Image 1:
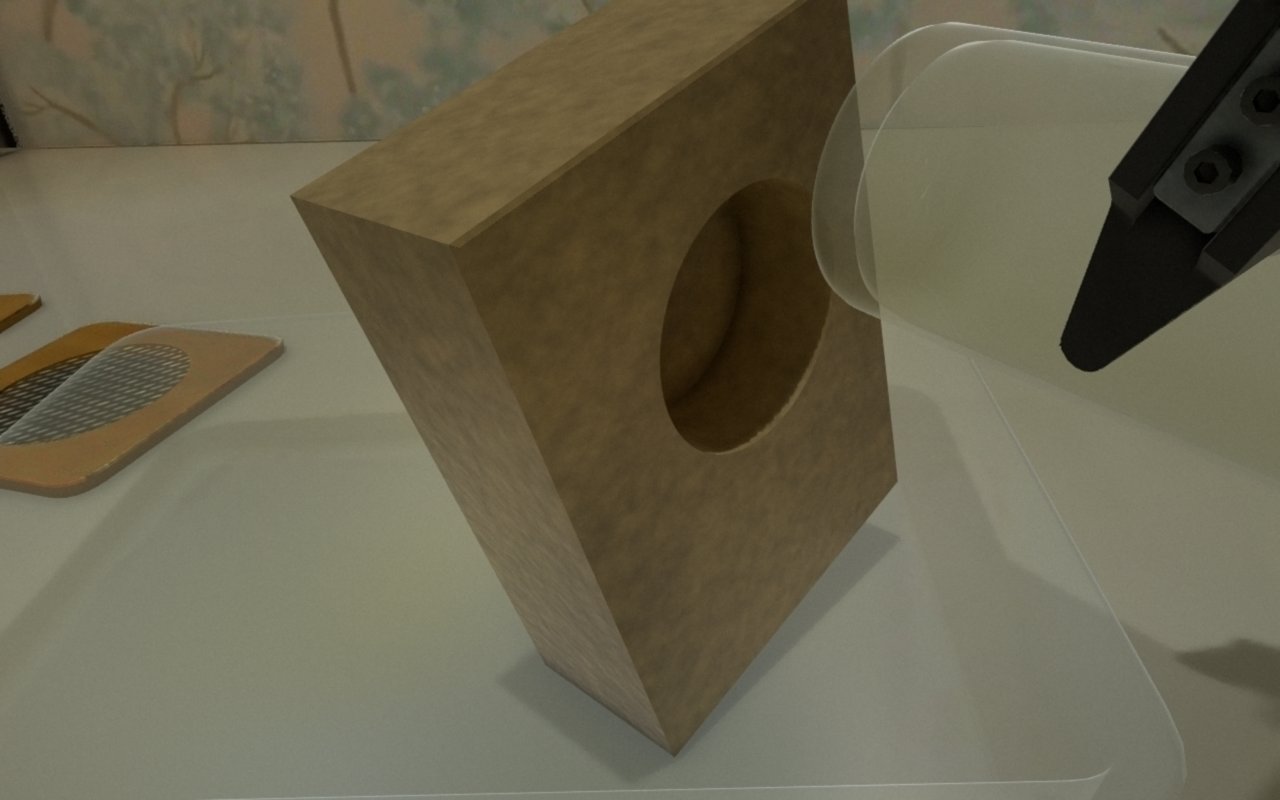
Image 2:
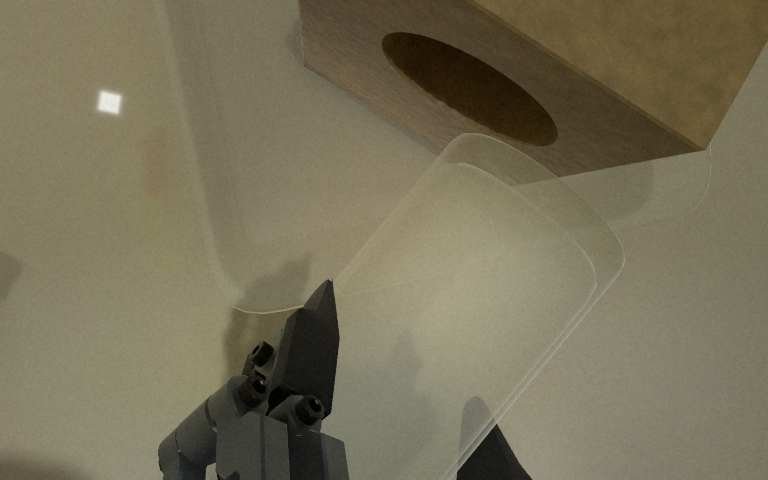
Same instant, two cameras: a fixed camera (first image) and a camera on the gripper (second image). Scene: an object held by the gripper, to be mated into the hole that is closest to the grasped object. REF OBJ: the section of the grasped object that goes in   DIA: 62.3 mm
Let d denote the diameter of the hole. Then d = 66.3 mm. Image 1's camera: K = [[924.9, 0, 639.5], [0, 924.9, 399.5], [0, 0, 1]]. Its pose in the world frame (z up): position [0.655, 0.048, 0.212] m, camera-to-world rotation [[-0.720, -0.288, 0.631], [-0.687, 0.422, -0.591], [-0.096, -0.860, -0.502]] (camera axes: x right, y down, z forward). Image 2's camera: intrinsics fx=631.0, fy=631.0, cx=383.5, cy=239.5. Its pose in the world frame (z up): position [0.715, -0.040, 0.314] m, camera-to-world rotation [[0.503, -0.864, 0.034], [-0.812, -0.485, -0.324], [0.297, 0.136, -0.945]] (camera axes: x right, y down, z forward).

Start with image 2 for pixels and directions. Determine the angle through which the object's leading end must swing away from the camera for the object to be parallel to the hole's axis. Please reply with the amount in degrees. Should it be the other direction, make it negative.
-1
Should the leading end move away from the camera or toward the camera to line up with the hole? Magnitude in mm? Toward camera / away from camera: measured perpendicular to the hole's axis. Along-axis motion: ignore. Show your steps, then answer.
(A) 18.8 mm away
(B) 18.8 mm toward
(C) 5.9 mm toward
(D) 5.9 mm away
Image 2: leading end at (541, 195), hole at (467, 93)
Image 1: leading end at (902, 171), hole at (755, 321)
Let g be the gap along the axis, d the offset away from image 2's camera, and s the offset to the right in image 2
s ≈ 36.3 mm
In image 2 it looks 14.8 mm out along the axis: 0.96 g + 0.29 d - 0.03 s = 14.8
In image 1 it looks -40.5 mm across the axis (down is positive): 0.57 d - 0.82 s = -40.5
Solving: g = 22.2 mm, d = -18.8 mm
Answer: A
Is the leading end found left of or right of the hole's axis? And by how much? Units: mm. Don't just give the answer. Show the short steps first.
Leading end at (541, 195), hole at (467, 93)
Gap along the axis ≈ 22.1 mm
Pushed straight in, it lands at (577, 132)
Its miss has a component of 115.0 px right
Scale that way ≈ 3.17 px/mm
Offset = 115.0 / 3.17 = 36.3 mm
Answer: right, 36.3 mm
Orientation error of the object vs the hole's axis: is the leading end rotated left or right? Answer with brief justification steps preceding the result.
Leading end at (541, 195)
50 mm back along its center line: (434, 324)
If it were straight, that would be at (458, 341)
The difference has a component of 28.9 px left
At about 3.41 px/mm, that's 28.9 / 3.41 = 8.5 mm
Its tail end leans asin(8.5 / 50) = 10° that way, so its leading end points right
Answer: right
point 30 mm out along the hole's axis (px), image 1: (866, 354)
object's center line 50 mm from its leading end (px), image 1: (1120, 234)
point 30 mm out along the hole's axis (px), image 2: (422, 170)
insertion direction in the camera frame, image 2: [0.50, -0.86, 0.03]
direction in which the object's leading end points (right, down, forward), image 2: [0.64, -0.77, 0.03]
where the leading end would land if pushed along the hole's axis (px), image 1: (817, 159)
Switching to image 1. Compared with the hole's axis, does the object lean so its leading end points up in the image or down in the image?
up
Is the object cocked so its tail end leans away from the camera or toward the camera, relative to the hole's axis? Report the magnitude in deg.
toward, 7°
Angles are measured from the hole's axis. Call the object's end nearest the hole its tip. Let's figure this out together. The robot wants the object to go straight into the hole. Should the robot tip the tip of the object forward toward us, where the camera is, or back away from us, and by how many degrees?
Forward toward us, 7 degrees.
